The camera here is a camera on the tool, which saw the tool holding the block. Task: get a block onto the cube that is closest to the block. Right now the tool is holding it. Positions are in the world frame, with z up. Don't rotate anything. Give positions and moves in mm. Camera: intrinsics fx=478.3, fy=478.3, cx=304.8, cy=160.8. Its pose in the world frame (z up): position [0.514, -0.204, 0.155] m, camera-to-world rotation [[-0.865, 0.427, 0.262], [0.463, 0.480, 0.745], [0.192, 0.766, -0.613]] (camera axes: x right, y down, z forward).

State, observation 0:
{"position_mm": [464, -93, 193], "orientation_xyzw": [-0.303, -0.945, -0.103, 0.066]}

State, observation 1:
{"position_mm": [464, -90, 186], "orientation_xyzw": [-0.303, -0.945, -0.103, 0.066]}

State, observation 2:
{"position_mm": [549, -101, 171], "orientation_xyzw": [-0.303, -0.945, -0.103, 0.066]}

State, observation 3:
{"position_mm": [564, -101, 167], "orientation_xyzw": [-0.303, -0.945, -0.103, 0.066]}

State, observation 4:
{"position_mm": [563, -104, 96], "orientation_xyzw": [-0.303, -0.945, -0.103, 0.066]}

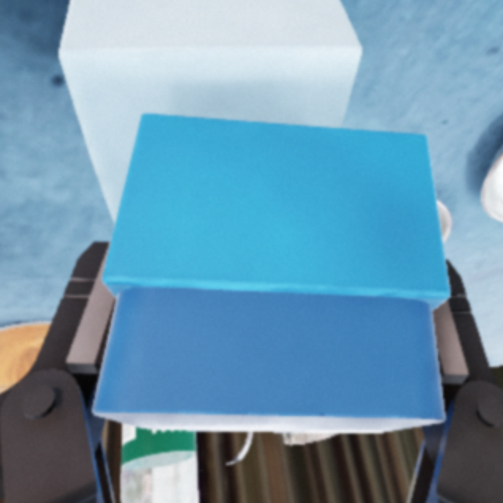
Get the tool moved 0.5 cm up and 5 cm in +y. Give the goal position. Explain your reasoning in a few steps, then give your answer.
Now at [563, -104, 96]
Move by [0, 50, 5]
x: 563 + 0 = 563
y: -104 + 50 = -54
z: 96 + 5 = 101
=> [563, -54, 101]
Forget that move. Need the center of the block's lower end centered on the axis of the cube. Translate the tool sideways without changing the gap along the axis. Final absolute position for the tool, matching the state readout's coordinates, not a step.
[574, -114, 96]
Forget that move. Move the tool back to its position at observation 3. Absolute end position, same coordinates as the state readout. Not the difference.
[564, -101, 167]
